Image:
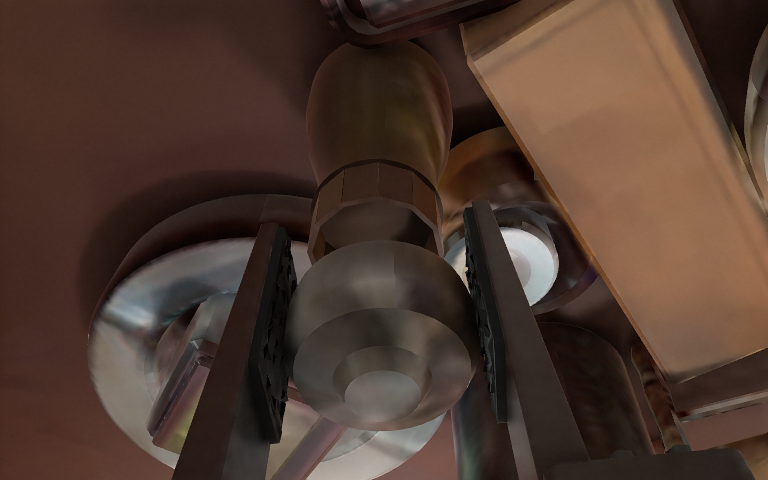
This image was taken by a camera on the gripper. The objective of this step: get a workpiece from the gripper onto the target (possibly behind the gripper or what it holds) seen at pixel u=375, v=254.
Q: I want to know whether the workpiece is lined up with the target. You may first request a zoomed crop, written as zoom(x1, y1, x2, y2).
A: zoom(270, 90, 620, 440)
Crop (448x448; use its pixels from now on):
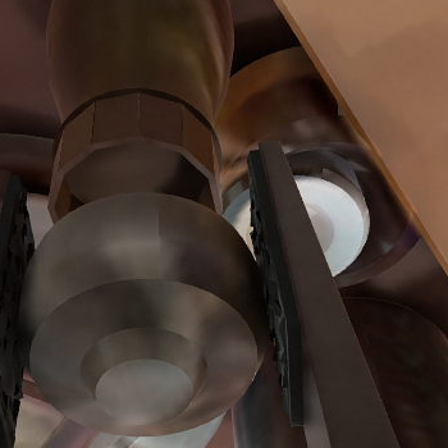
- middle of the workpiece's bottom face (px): [142, 281]
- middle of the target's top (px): [135, 209]
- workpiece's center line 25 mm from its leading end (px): [144, 387]
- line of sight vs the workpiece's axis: 42.3°
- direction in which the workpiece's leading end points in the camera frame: [-0.02, -0.60, 0.80]
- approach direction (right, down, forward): [0.01, -0.58, 0.81]
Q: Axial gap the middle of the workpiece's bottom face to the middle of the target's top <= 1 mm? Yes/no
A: no
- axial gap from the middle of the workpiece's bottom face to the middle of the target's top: 3.01 cm
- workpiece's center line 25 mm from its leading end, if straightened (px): [140, 385]
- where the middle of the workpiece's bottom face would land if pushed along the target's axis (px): [143, 185]
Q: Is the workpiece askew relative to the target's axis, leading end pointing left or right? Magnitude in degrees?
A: left, 1.4°
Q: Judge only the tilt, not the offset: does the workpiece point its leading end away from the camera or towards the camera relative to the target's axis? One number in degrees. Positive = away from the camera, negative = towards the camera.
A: -1.3
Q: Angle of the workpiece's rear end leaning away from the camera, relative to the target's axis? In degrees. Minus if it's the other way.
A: +1.3
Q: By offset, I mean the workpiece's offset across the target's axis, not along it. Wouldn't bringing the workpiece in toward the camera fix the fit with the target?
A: No
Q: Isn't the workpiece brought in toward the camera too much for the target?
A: Yes
